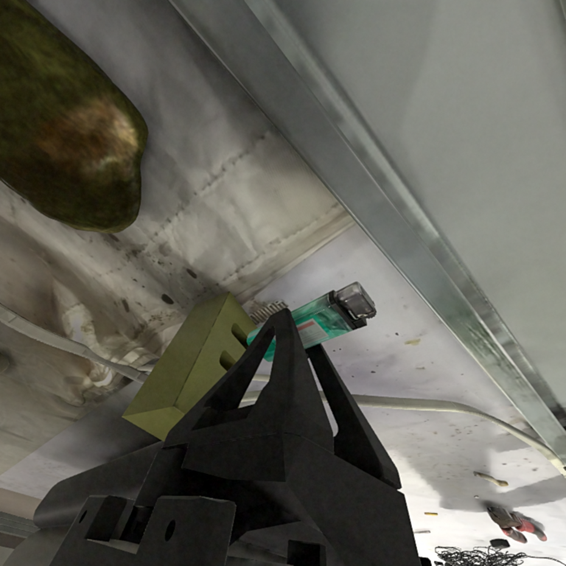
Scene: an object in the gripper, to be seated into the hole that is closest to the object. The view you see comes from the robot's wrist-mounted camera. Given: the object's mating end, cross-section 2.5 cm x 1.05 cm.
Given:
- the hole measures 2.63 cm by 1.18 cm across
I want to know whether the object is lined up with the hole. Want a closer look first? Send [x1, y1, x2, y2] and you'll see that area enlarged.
[180, 240, 400, 460]
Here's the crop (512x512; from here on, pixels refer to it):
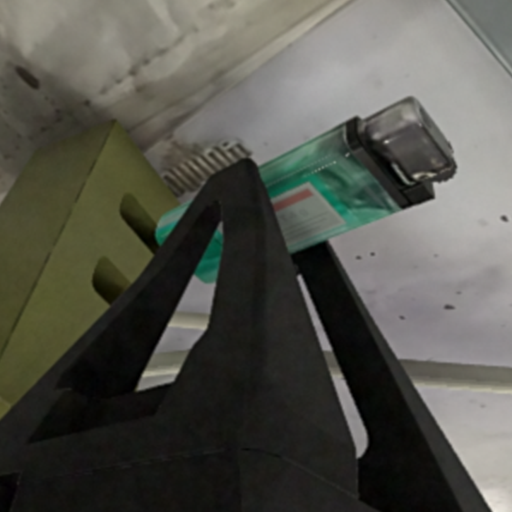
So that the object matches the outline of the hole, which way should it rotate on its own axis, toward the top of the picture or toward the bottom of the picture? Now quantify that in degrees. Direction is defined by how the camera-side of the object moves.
3 degrees down
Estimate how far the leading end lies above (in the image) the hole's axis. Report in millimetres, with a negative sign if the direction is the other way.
7.3
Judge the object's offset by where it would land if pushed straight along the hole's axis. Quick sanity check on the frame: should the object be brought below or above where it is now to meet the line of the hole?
Below
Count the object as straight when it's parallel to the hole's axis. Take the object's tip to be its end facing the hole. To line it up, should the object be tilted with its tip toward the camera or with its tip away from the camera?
Tilt it 12° with its tip toward the camera.
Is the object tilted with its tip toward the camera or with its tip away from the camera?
It's tilted 12° with its tip away from the camera.
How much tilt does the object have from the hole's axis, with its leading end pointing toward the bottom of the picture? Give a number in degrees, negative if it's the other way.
6
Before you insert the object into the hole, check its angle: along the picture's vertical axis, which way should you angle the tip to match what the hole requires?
Up
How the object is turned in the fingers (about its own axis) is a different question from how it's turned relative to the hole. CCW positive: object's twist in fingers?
-6°
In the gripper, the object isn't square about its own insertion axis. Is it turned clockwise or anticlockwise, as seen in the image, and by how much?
clockwise, 6°
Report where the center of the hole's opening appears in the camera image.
(120, 293)
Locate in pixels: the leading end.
(185, 250)
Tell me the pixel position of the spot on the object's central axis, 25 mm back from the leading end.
(250, 221)
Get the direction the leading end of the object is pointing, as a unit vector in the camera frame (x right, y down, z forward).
[-0.75, 0.45, 0.48]
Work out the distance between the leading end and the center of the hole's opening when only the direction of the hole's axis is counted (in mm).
26.0
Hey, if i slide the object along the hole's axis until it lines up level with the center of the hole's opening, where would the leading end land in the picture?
(114, 269)
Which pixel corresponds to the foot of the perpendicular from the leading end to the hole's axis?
(192, 275)
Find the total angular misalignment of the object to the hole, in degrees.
14
